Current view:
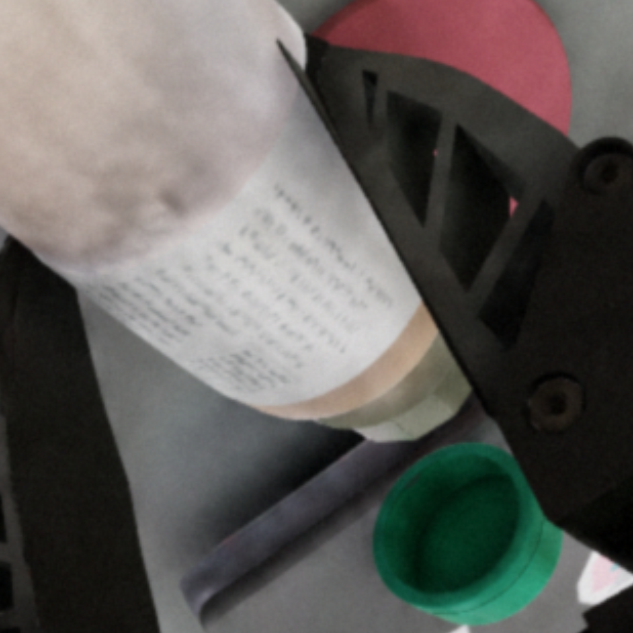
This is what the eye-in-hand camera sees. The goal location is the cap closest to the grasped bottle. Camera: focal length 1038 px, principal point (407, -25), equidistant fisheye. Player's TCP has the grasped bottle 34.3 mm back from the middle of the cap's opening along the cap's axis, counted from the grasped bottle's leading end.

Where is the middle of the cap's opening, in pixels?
(449, 522)

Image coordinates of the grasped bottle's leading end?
(405, 364)

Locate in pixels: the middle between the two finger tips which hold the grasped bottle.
(151, 103)

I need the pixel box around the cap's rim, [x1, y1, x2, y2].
[383, 454, 519, 593]

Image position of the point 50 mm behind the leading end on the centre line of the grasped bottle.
(271, 242)

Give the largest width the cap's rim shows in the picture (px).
153 px

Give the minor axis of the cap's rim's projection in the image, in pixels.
121 px

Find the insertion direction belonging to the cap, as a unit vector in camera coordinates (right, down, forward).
[0.52, 0.70, 0.48]

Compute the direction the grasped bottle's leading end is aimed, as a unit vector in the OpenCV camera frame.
[0.46, 0.67, 0.58]

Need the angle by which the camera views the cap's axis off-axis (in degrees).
38°

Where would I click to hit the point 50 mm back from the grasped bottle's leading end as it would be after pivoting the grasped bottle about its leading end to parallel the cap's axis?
(256, 225)

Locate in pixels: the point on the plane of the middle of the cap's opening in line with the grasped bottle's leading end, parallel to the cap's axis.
(485, 434)

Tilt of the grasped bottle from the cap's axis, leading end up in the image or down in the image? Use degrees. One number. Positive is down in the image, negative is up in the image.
-1

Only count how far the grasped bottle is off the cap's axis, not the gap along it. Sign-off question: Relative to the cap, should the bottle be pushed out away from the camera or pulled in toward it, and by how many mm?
In toward the camera, 8.5 mm

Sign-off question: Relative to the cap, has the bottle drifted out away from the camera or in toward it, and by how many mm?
Out away from the camera, 8.5 mm

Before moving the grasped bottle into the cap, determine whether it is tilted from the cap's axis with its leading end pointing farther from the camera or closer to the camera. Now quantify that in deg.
Farther, 7°

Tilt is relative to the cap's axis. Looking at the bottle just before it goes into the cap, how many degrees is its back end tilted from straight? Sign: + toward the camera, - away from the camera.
+7°

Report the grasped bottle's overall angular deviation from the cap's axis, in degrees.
7°
